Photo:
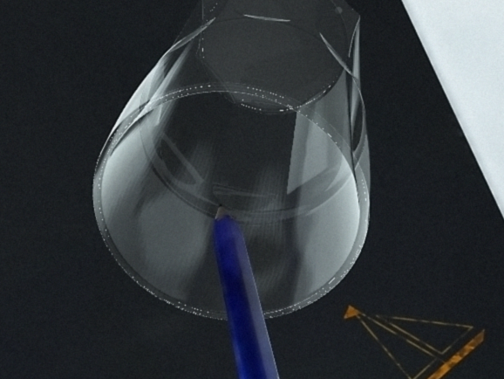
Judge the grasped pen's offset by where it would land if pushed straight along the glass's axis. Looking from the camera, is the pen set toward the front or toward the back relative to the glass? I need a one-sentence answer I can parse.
It is set toward the front.
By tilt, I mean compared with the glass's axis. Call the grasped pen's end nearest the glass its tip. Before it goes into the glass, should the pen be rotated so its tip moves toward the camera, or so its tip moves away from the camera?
It should be rotated so its tip moves toward the camera.
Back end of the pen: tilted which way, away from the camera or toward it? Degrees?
Toward the camera, 12°
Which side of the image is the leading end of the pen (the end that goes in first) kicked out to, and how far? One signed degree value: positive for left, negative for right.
11°
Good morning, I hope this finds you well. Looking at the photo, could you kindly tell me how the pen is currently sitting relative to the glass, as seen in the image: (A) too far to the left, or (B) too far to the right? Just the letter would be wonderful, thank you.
A
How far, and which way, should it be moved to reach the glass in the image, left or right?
2 mm right
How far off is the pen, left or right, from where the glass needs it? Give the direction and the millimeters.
2 mm left
